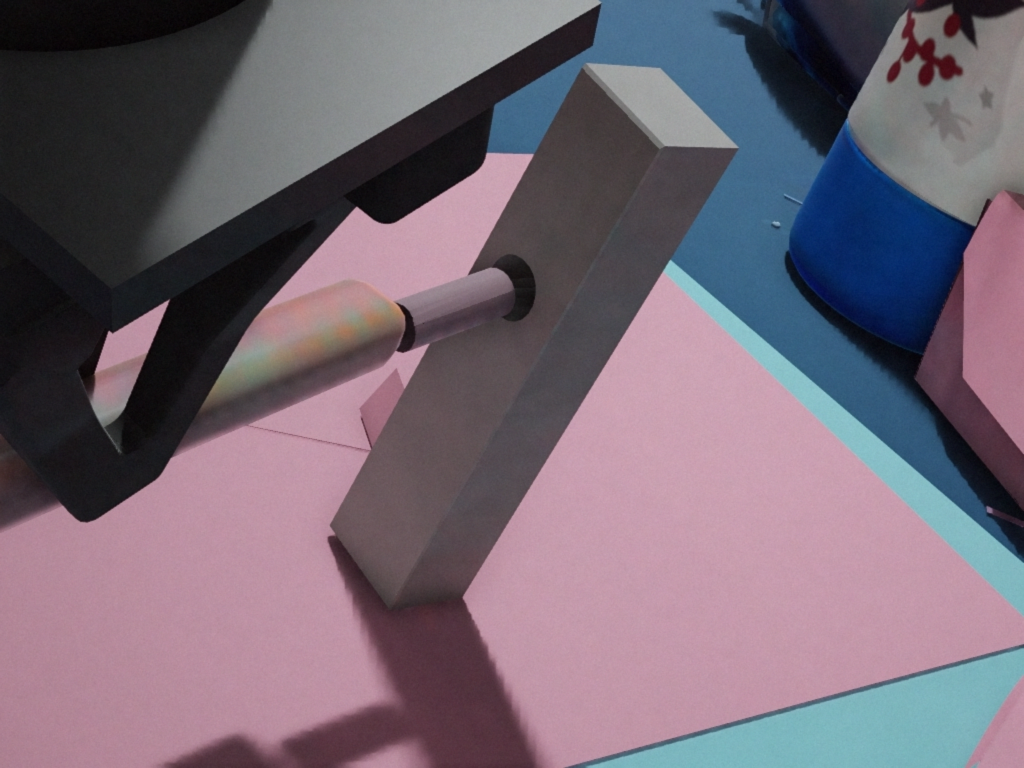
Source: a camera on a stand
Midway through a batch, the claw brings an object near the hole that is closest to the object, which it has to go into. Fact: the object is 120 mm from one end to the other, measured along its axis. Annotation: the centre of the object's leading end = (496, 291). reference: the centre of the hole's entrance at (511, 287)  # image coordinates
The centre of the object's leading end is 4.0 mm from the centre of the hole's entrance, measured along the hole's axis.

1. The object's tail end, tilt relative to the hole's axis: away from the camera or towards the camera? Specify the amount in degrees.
towards, 6°
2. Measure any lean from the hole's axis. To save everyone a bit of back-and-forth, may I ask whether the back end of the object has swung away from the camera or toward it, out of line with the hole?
Toward
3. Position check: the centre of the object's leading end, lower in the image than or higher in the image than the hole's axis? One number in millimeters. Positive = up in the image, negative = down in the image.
-1
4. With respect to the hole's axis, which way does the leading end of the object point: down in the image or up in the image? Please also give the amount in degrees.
up, 13°
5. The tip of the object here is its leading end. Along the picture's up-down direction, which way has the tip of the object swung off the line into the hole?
Upward
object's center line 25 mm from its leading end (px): (404, 329)
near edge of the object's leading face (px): (515, 290)
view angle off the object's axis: 42°
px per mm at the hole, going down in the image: 5.6
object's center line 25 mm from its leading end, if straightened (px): (388, 296)
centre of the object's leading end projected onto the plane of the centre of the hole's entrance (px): (512, 291)
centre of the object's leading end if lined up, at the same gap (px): (495, 288)
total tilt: 14°
